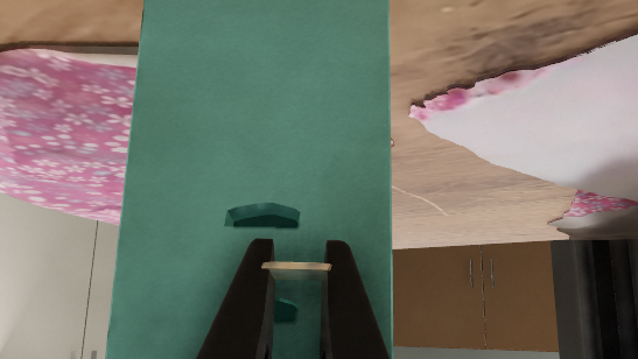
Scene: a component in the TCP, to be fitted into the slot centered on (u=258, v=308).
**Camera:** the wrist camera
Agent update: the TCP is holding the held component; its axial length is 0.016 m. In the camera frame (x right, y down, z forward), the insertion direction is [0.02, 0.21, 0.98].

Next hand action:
Shift the component 7 mm left and 5 mm toward the bottom of the picture. Then slide it straight in.
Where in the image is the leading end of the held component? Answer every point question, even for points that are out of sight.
[296, 276]
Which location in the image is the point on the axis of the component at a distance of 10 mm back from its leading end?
[296, 270]
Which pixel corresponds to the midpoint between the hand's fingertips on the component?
[299, 257]
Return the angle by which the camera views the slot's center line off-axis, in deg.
6.3
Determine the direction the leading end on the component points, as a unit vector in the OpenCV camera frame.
[0.02, 0.19, 0.98]
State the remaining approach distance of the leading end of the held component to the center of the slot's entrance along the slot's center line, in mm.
Can't tell exactly when looking along the axis: roughly 6 to 17 mm. A look from the side would help.
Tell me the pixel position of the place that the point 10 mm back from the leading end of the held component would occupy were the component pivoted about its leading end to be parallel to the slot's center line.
[296, 268]
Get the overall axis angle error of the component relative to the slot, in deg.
1.3
